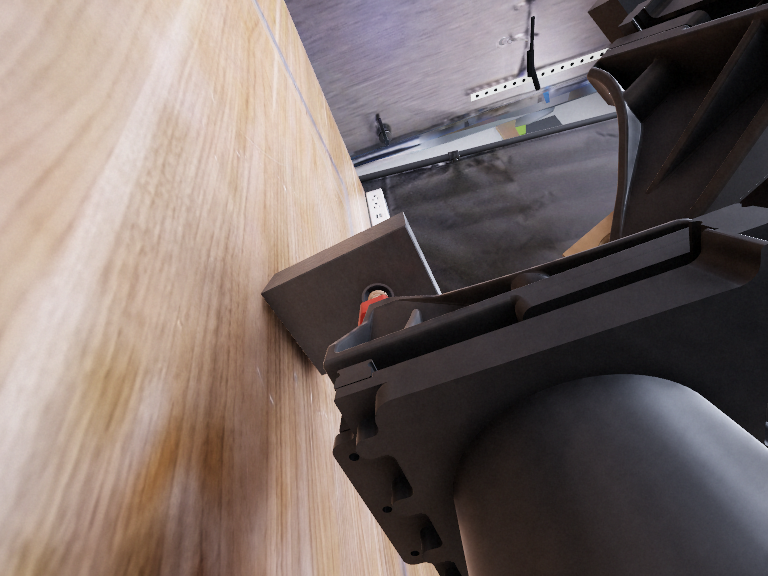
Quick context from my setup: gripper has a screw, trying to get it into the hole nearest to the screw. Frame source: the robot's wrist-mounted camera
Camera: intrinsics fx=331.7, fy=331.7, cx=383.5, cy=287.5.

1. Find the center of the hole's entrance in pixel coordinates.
(378, 297)
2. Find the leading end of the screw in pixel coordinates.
(378, 298)
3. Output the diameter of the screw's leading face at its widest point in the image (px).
20
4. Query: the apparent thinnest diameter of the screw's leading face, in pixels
18
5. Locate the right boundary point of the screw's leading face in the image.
(388, 298)
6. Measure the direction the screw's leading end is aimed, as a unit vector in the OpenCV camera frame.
[-0.08, -0.40, 0.91]
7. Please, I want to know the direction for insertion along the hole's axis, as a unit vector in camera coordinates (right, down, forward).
[0.00, -0.45, 0.89]
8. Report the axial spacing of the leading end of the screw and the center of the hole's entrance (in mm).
6.9
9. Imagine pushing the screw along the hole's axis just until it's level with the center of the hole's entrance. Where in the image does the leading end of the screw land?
(378, 293)
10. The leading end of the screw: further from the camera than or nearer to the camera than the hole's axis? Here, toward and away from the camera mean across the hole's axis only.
Nearer
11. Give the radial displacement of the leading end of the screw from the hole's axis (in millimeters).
3.2
